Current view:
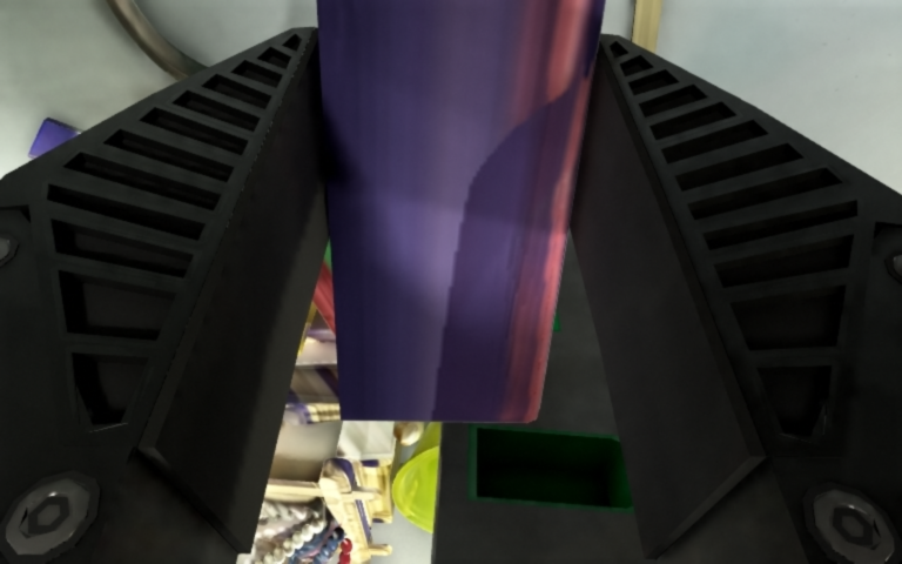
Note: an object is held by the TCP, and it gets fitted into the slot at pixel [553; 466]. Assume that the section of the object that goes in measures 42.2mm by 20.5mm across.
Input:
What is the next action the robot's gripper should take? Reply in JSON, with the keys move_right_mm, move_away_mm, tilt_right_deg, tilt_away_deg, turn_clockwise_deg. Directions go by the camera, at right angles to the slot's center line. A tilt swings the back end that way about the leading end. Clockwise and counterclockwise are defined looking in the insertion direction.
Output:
{"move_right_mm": 31.5, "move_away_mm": 13.4, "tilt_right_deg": 3, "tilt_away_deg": -7, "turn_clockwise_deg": 5}
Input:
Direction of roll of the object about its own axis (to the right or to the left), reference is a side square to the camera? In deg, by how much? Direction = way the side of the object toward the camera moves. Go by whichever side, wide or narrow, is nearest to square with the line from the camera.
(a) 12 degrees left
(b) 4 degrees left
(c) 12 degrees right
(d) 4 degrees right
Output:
d
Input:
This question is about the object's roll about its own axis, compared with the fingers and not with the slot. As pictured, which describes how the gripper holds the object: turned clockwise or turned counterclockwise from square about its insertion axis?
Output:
It's held turned counterclockwise from square.
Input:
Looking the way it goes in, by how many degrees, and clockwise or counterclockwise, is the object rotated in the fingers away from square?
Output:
It's rotated 3° counterclockwise away from square.
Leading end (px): (439, 394)
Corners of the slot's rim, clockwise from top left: (477, 427), (621, 439), (637, 509), (476, 496)
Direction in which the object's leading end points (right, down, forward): [-0.05, 0.84, 0.54]
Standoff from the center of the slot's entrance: 36.2 mm
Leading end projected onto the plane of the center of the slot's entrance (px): (432, 477)
